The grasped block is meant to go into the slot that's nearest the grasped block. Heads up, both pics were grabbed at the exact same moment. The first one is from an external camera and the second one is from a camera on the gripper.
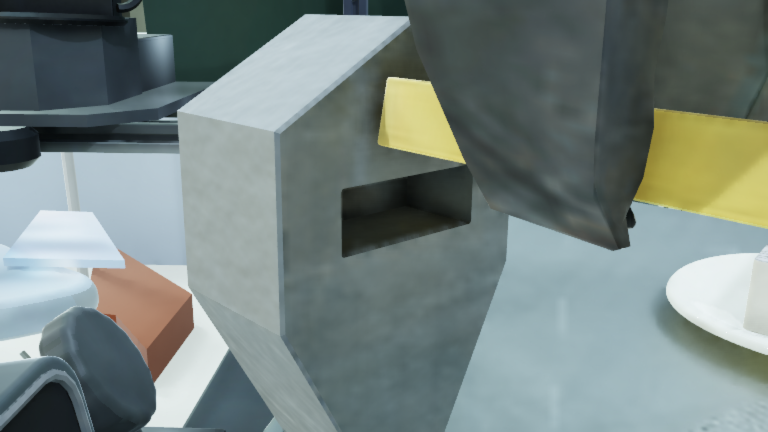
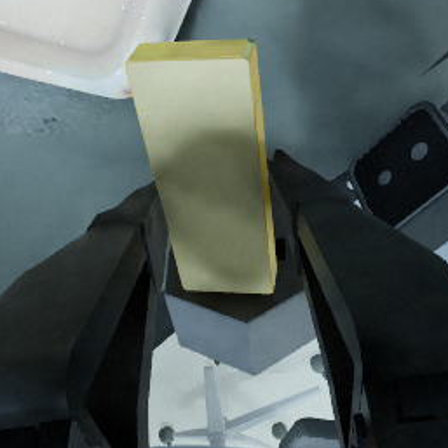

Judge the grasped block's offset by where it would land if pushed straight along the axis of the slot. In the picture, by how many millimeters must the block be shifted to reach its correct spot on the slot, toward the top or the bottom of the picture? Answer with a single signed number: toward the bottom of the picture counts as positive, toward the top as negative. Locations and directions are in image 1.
+14.9 mm
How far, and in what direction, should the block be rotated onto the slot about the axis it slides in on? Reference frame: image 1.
11 degrees counterclockwise
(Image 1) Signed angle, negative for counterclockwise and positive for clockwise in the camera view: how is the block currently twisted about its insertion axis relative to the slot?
11°
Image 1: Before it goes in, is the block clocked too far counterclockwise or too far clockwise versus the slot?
clockwise
